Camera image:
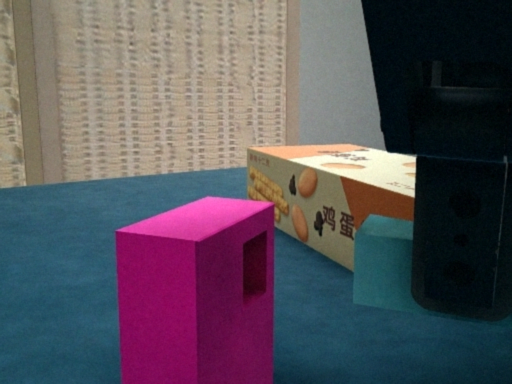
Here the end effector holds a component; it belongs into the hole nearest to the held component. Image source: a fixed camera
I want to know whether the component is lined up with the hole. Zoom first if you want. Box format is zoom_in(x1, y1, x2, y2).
zoom_in(180, 74, 490, 384)
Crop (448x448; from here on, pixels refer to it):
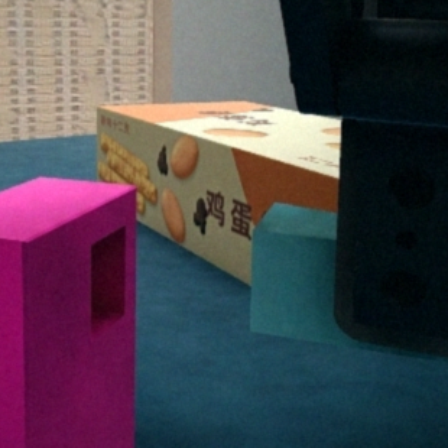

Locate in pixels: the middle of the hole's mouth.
[108, 281]

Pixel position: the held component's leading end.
[262, 264]

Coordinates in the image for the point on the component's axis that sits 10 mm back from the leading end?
[318, 272]

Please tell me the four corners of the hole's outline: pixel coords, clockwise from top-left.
[90, 245], [125, 225], [124, 314], [91, 342]

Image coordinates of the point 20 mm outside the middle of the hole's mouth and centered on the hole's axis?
[203, 295]

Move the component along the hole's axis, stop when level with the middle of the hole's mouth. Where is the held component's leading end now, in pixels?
[100, 245]

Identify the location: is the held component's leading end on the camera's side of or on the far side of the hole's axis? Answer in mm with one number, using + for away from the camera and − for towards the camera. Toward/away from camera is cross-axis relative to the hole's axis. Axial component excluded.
-6

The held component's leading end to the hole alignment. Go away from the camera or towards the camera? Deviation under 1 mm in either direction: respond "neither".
Away

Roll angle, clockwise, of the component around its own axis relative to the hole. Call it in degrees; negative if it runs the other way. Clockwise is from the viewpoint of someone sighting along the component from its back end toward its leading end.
-5

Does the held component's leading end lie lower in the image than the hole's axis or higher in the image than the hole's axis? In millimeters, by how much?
Higher, 7 mm

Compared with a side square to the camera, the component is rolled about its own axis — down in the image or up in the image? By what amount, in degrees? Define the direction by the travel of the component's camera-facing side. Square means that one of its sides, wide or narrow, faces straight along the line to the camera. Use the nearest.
Down, 23°
